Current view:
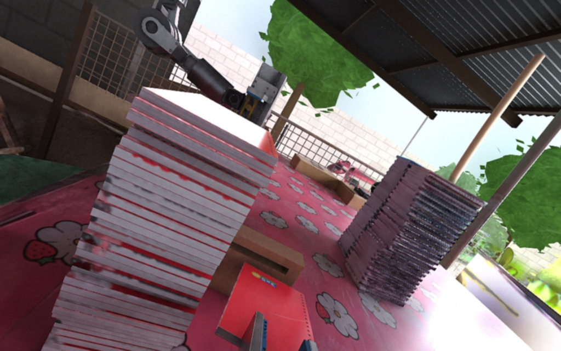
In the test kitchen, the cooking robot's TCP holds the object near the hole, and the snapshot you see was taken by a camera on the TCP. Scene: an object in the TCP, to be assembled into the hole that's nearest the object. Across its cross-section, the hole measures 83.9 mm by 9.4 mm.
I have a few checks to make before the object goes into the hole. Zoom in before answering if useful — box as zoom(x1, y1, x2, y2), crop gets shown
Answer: zoom(160, 171, 340, 351)
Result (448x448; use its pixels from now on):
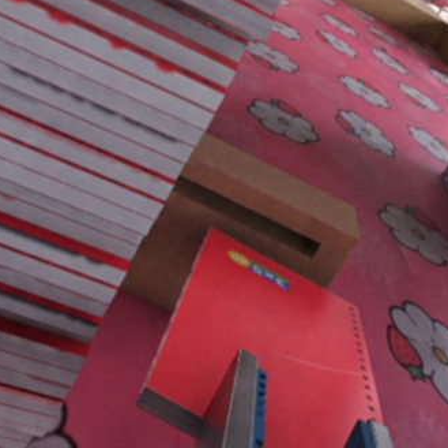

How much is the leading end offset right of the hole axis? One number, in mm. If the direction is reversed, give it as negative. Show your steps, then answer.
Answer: Leading end at (280, 272), hole at (243, 215)
Gap along the axis ≈ 18.6 mm
Pushed straight in, it lands at (281, 247)
Its miss has a component of 41.1 px right
Scale that way ≈ 1.99 px/mm
Offset = 41.1 / 1.99 = 20.7 mm
Answer: +20.7

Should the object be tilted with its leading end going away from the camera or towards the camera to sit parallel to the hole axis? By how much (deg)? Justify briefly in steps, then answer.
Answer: Leading end at (280, 272)
50 mm back along its center line: (278, 323)
If it were straight, that would be at (277, 354)
The difference has a component of 27.8 px towards the camera
At about 2.12 px/mm, that's 27.8 / 2.12 = 13.1 mm
Its back end leans asin(13.1 / 50) = 15° that way, so its leading end points away from the camera
Answer: Towards, 15°

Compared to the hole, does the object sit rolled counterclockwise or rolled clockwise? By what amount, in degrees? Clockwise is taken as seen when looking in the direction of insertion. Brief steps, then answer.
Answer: Across its leading end, its midline runs from (207, 231) to (354, 312)
Matched to the hole, that would run from (207, 231) to (354, 312)
So it's rolled about 0°
Answer: 0°

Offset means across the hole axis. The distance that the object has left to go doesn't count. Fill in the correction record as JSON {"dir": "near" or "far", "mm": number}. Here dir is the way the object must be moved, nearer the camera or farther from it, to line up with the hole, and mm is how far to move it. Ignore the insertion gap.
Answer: {"dir": "near", "mm": 16.6}

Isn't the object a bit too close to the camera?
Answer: No

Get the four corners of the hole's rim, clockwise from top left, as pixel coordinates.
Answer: (172, 171), (321, 243), (312, 258), (164, 186)

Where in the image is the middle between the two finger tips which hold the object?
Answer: (294, 427)

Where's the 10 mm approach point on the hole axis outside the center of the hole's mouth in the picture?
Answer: (241, 227)

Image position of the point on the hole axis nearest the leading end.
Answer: (240, 238)
